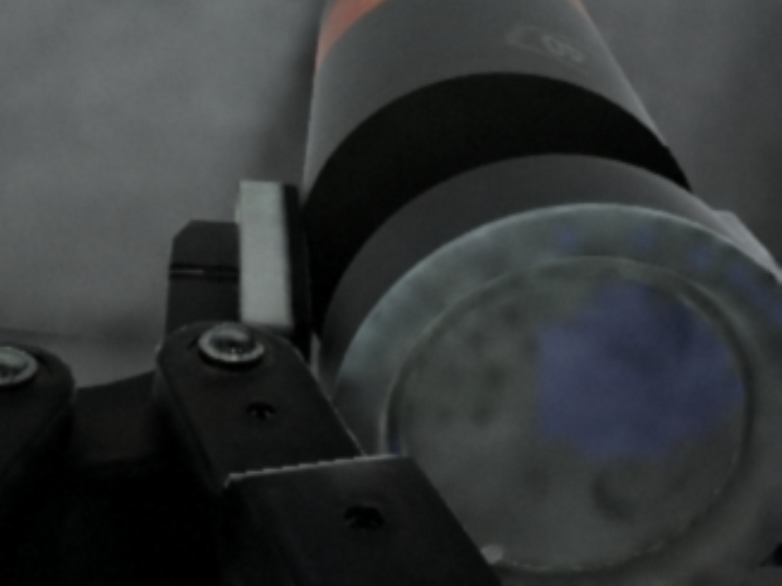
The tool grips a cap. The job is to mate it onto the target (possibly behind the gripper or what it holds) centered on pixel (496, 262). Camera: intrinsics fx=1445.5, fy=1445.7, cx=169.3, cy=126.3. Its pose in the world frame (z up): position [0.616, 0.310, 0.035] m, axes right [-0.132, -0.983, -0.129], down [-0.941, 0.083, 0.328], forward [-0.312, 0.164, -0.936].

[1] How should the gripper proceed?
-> Swing the cap's rear end 6° left, pivoting on its leading end. Move the cap 2.3 mm left and 2.7 mm towards the camera. Then push it straight on.
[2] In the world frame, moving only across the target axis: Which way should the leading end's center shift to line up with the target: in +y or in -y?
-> +y
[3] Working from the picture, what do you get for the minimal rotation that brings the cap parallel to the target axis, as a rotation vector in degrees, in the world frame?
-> [-6, 0, 0]
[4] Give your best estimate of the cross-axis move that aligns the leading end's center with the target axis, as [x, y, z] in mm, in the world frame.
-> [2.3, 2.6, 0.0]
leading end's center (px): [543, 365]
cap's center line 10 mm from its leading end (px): [569, 422]
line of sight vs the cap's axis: 30°
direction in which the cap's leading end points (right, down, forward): [0.03, -0.31, 0.95]
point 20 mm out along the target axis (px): [514, 357]
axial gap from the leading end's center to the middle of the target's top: 17.5 mm
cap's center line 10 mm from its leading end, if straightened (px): [557, 423]
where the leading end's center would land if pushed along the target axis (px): [523, 282]
